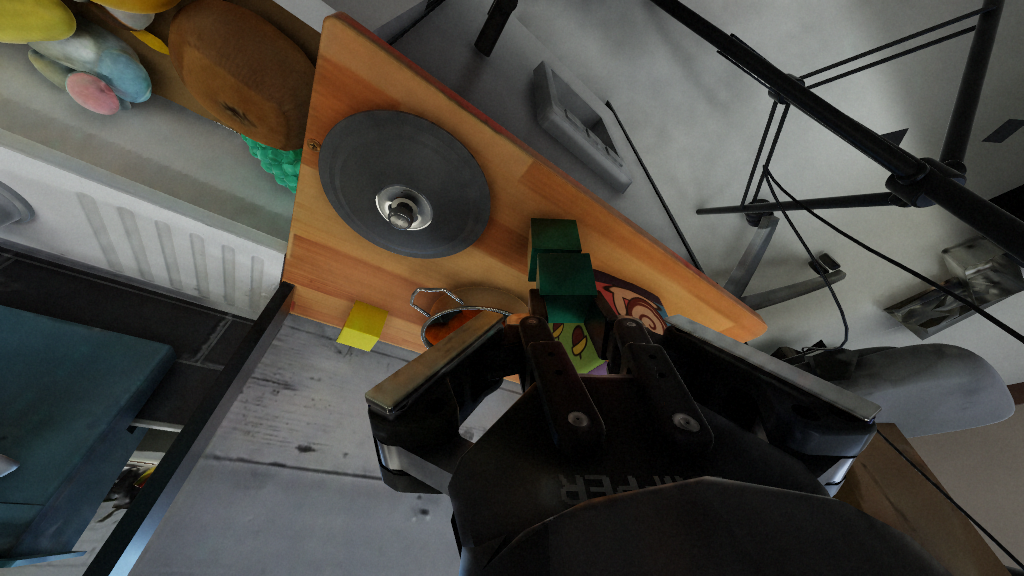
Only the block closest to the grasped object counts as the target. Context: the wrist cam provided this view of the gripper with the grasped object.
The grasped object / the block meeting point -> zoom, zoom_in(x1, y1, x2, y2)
zoom_in(500, 220, 620, 340)
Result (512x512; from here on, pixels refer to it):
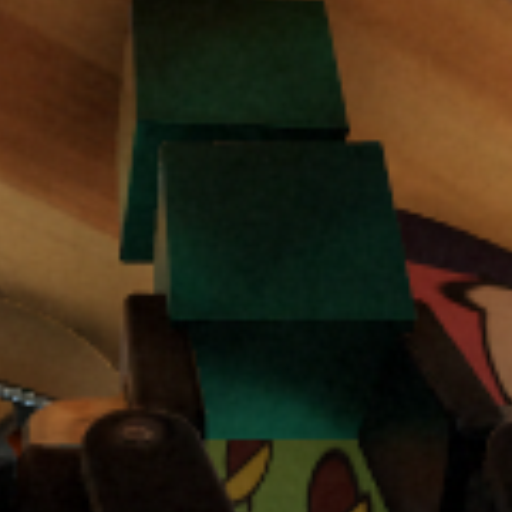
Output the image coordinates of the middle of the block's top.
[228, 200]
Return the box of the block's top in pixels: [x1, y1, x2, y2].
[118, 120, 351, 271]
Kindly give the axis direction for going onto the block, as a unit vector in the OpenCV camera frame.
[0.02, -0.76, 0.65]
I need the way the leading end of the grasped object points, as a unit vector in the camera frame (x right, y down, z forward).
[0.01, -0.80, 0.60]
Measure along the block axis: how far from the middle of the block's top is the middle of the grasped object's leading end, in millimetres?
2.7 mm
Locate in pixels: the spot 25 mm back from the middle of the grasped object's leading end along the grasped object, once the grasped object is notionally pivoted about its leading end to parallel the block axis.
[276, 349]
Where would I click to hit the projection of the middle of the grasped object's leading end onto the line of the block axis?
[229, 214]
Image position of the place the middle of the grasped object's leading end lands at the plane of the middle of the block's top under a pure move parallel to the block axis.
[258, 197]
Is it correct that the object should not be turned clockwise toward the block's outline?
No
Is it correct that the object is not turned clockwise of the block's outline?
Yes
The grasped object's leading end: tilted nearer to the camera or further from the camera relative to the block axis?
nearer
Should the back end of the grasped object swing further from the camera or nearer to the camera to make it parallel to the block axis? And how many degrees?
nearer, 4°
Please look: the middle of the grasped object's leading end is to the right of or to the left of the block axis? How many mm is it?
right, 4.3 mm
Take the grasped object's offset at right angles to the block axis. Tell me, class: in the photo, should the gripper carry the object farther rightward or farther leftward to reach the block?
It should carry it farther leftward.
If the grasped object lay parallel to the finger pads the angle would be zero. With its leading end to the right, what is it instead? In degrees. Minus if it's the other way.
-1
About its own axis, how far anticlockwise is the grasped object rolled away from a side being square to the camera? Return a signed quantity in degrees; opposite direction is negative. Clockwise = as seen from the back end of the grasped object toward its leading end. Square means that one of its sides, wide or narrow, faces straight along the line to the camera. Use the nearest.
-11
